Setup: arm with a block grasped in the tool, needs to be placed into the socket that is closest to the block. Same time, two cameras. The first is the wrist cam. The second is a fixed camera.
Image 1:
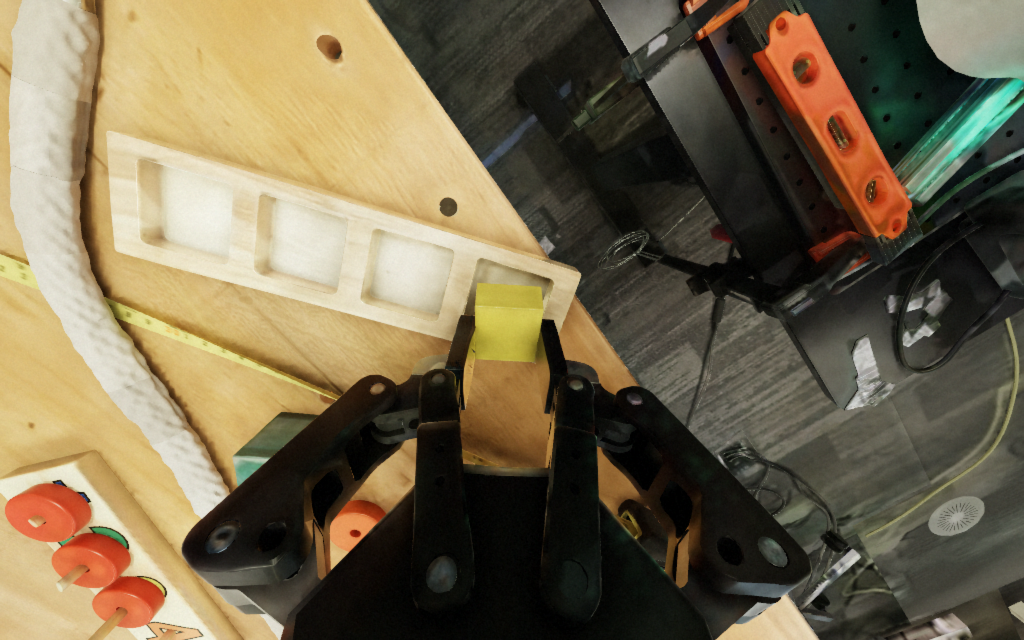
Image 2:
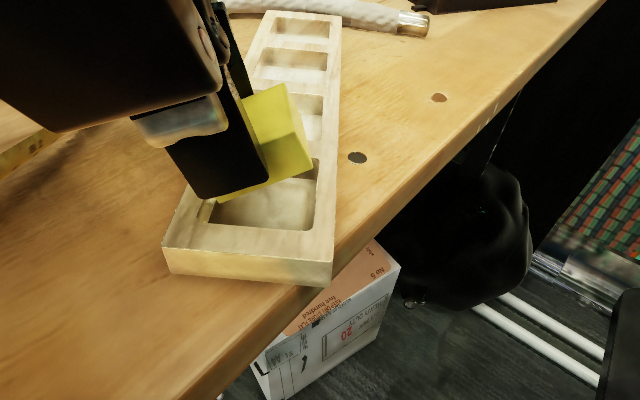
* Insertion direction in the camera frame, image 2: [-0.07, 0.72, 0.69]
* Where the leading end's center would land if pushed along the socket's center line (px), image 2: (264, 187)
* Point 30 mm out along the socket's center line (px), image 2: (260, 114)

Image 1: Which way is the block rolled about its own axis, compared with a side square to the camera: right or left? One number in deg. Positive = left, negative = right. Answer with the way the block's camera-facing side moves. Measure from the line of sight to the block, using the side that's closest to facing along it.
-3
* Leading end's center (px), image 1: (507, 312)
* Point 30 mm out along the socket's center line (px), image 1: (506, 324)

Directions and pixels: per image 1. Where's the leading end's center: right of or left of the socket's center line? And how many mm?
Right, 1 mm
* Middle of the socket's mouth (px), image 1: (505, 304)
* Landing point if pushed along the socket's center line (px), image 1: (506, 304)
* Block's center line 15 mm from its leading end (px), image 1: (507, 334)
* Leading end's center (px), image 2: (263, 158)
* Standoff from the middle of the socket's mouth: 13 mm
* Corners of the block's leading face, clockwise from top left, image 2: (219, 150), (301, 118), (314, 169), (219, 204)
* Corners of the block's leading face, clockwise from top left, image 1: (477, 282), (541, 285), (533, 338), (476, 335)

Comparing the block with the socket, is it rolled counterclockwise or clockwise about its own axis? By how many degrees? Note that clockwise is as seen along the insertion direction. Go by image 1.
Counterclockwise, 13°

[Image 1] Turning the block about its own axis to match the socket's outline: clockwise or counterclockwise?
Clockwise
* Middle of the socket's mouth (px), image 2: (263, 186)

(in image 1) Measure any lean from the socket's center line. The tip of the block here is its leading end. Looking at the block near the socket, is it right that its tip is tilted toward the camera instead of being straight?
Yes

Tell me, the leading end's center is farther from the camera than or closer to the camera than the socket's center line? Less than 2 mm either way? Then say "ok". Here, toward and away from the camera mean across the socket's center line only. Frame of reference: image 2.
ok
